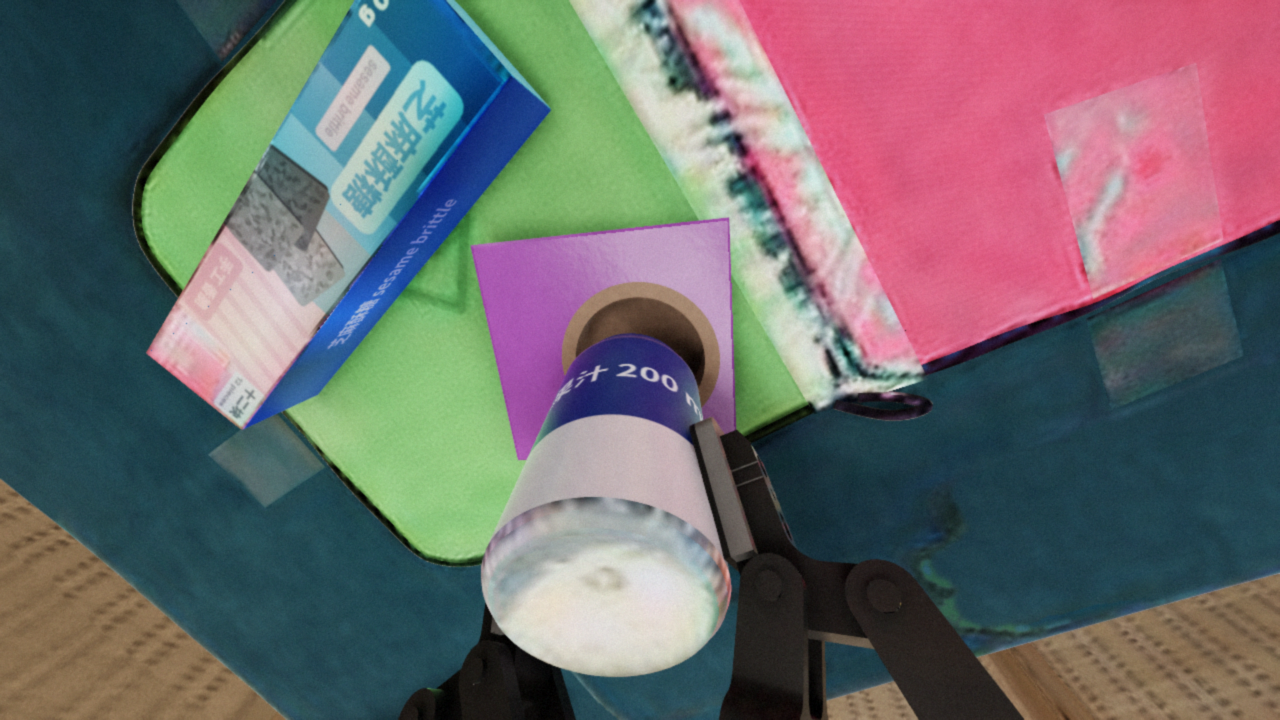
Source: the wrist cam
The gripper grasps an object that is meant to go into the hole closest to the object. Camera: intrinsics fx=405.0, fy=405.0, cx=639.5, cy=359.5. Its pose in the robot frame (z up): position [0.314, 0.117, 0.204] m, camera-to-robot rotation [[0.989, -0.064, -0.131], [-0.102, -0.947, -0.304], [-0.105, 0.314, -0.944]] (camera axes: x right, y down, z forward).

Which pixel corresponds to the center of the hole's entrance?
(639, 362)
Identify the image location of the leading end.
(631, 385)
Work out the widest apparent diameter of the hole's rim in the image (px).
130
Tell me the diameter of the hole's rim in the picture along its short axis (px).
122
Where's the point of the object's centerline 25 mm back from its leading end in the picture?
(627, 417)
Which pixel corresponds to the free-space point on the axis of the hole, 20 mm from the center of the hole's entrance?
(634, 377)
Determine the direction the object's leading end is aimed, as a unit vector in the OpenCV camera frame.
[0.05, -0.43, 0.90]
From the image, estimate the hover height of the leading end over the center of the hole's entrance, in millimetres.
10.0
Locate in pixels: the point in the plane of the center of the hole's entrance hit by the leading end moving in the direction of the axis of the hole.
(634, 377)
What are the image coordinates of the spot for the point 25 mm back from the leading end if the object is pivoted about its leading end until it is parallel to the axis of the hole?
(623, 410)
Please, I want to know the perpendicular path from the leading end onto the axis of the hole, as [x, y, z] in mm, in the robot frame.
[3.0, 7.3, 0.0]
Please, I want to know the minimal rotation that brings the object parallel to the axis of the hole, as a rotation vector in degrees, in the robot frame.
[-7, -3, 0]
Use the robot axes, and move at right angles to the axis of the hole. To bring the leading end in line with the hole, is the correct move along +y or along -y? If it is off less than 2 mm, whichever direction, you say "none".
+y
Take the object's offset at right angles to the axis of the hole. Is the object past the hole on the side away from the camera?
Yes
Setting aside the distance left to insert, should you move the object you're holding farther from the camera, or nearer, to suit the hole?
Nearer
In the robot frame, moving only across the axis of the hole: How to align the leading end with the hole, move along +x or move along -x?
+x
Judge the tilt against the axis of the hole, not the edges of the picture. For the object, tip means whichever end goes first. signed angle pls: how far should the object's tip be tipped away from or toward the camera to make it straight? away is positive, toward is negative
+5.7°
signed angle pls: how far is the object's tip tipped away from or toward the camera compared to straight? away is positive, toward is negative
-5.7°
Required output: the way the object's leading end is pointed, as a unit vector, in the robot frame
[-0.05, 0.13, -0.99]
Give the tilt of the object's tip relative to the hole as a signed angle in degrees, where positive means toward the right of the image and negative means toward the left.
-5.3°
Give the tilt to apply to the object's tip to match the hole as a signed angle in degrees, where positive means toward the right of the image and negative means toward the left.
+5.3°
